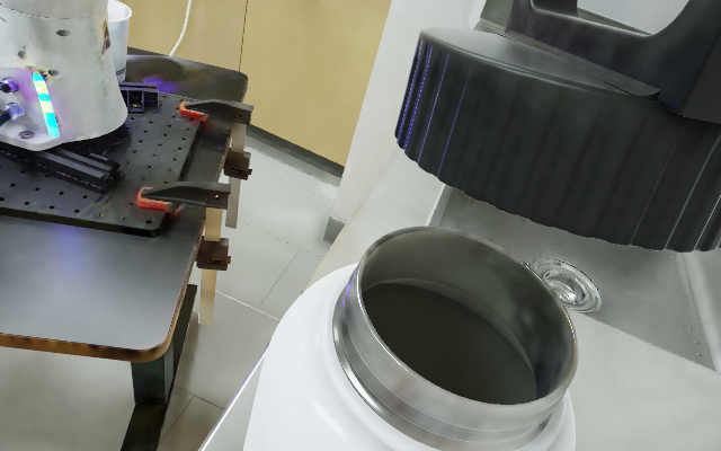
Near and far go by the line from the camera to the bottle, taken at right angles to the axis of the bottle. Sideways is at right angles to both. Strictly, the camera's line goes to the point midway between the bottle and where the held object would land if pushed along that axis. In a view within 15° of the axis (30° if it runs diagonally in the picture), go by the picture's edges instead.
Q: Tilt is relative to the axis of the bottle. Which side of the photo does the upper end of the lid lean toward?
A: The left.

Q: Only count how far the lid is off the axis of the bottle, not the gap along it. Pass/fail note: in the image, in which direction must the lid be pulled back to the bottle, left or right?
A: Left

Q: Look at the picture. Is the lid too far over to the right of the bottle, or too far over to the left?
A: right

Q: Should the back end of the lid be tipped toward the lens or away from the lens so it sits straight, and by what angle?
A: Toward the lens, 9°

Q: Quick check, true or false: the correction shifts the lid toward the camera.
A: True

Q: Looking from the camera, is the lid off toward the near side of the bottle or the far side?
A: Far side
